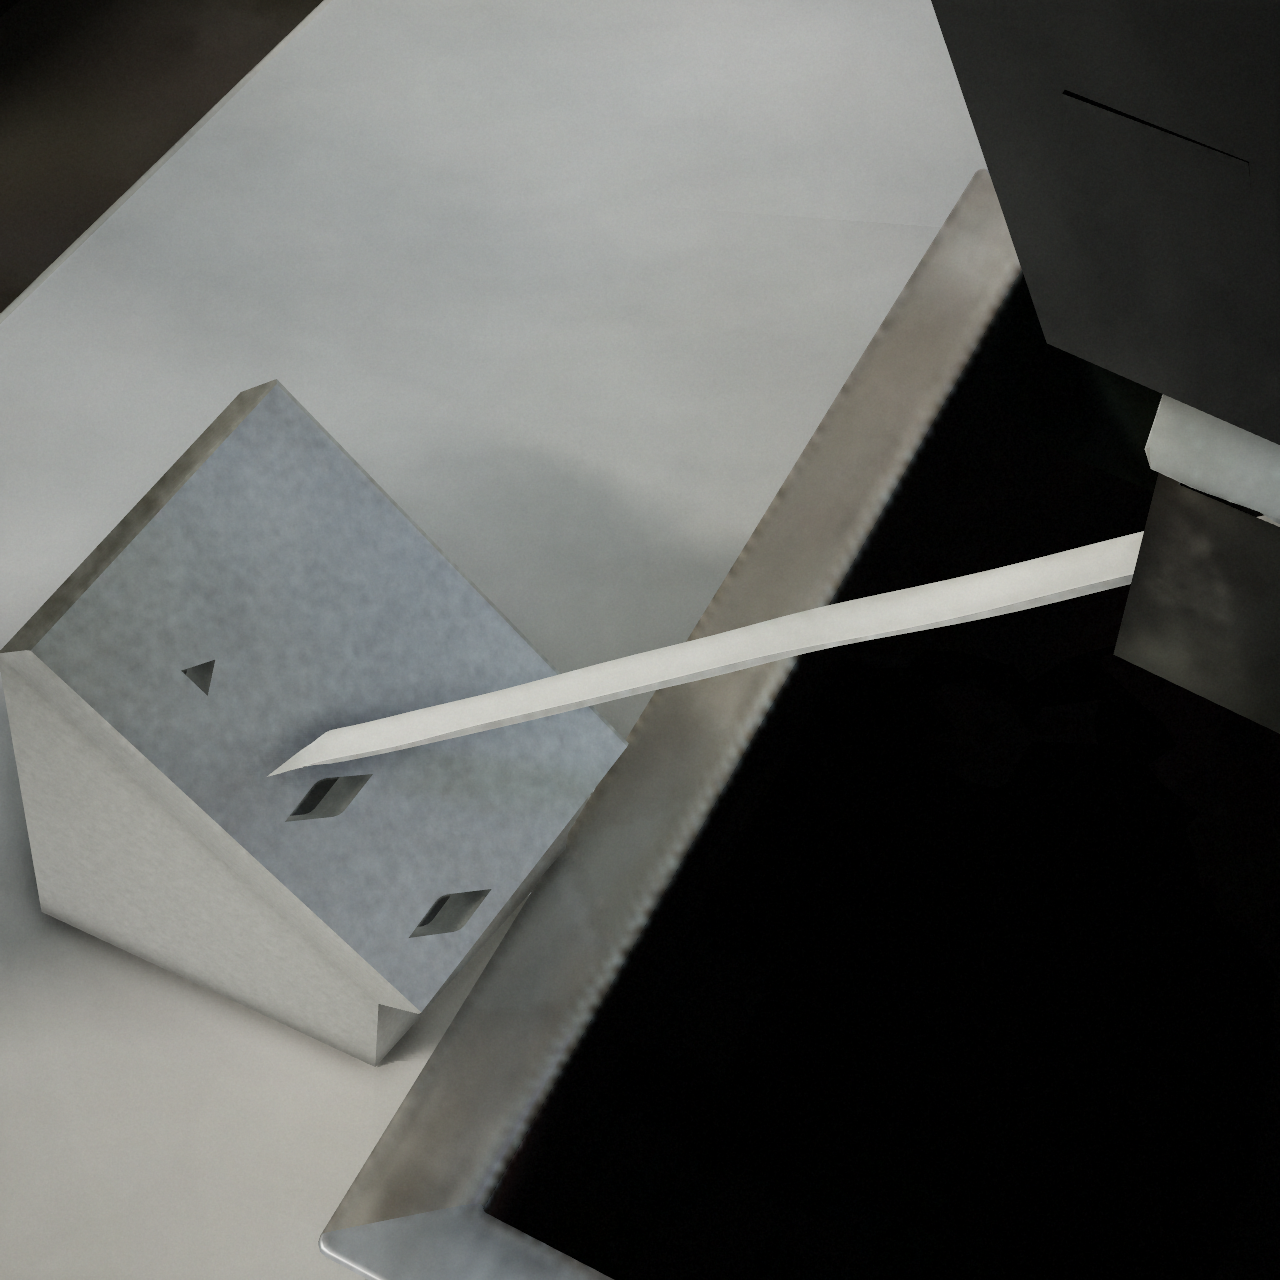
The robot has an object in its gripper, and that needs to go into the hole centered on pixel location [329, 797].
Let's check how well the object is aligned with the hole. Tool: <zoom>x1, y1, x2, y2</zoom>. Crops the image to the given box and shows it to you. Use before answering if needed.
<zoom>140, 560, 560, 980</zoom>
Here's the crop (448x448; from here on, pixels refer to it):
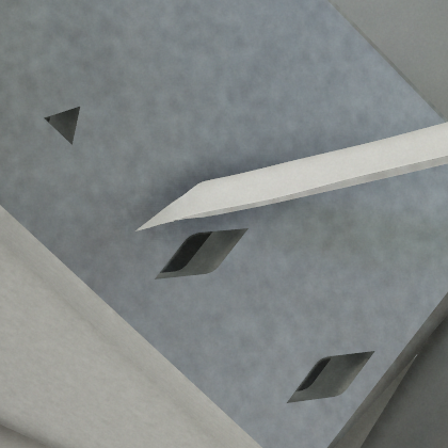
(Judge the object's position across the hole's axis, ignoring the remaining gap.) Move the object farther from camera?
Yes
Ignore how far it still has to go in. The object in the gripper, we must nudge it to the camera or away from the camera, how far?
Away from the camera, 7.6 mm.
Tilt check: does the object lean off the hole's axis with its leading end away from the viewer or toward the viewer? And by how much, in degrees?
11.1° toward
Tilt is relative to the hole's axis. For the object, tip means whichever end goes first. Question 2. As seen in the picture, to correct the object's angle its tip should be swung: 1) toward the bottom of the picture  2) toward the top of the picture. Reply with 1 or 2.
2
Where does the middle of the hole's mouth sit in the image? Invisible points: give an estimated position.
(202, 253)
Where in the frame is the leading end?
(170, 205)
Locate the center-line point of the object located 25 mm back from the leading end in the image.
(284, 179)
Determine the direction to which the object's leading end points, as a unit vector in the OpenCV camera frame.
[-0.66, 0.16, 0.73]
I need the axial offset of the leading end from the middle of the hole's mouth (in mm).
7.0
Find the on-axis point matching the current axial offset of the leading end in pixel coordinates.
(222, 254)
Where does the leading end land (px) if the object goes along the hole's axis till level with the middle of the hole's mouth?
(150, 205)
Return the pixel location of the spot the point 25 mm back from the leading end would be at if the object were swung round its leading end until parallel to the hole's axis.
(249, 207)
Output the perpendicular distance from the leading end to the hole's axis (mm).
9.7
